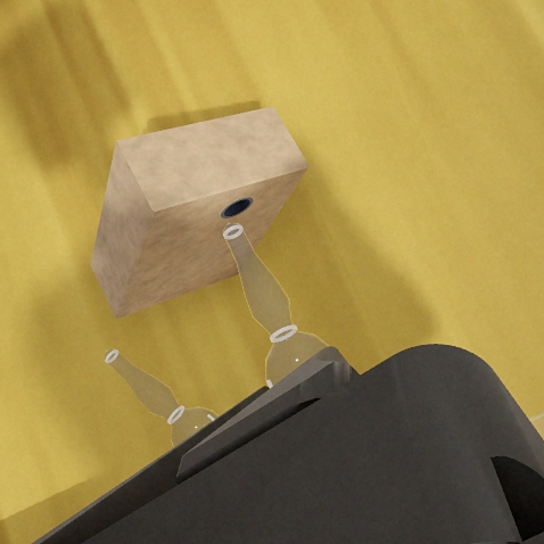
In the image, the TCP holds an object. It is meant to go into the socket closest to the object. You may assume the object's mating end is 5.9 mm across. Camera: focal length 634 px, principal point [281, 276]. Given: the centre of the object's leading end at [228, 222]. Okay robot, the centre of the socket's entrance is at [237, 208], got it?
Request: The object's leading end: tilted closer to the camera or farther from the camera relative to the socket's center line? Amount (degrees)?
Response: farther, 8.0 deg

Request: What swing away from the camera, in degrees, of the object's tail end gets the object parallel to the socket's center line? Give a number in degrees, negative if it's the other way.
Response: 8.0

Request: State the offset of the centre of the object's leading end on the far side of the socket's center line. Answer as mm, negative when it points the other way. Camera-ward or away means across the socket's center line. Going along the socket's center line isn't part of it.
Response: 3

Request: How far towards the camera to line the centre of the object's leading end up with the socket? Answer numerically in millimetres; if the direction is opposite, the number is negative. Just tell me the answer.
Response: 3

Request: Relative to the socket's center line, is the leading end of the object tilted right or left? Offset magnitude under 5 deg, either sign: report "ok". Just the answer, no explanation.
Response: ok

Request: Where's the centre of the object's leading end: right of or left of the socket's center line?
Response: left

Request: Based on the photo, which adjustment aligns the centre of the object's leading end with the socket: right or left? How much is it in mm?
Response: right, 4 mm
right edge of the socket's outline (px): [250, 200]
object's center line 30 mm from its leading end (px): [280, 326]
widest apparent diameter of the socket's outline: 29 px
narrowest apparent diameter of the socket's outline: 11 px
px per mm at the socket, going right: 4.1
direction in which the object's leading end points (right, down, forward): [-0.43, -0.82, 0.38]
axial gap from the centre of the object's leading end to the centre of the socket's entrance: 1 mm
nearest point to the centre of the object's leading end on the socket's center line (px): [239, 211]
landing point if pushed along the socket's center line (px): [226, 218]
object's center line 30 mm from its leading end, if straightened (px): [286, 327]
